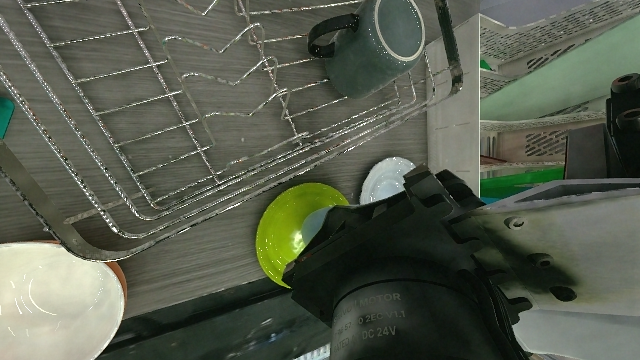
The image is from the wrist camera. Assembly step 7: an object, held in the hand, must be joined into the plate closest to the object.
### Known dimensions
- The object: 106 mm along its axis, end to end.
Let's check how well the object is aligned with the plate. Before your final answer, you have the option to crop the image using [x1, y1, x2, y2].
[230, 150, 410, 330]
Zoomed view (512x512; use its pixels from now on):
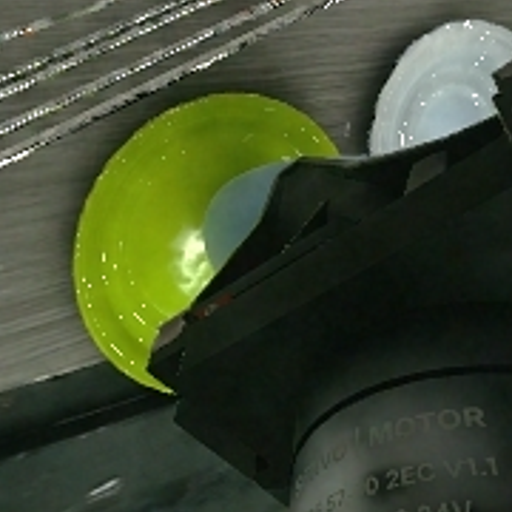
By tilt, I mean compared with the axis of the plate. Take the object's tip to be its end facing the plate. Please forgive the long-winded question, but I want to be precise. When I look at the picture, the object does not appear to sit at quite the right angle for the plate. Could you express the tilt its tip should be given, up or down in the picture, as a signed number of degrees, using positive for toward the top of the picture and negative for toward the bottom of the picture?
+6.8°
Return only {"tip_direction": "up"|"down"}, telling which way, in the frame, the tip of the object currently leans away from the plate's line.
{"tip_direction": "down"}
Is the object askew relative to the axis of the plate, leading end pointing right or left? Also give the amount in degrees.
Left, 1.3°
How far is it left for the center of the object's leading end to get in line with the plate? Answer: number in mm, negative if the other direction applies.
8.2
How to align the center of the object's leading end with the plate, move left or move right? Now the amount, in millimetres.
Left, 8.2 mm
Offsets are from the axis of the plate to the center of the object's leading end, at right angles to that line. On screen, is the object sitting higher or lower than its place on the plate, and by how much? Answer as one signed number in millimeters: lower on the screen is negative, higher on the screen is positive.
+9.8 mm
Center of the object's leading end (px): (251, 227)
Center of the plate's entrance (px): (231, 244)
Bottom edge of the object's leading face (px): (254, 280)
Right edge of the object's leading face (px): (297, 220)
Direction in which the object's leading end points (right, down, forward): [-0.43, 0.07, 0.90]
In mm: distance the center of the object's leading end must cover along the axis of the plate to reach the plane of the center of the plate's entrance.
Unclear at this size: roughly 0 to 21 mm. A closer look would settle it.
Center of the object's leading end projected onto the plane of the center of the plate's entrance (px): (246, 223)
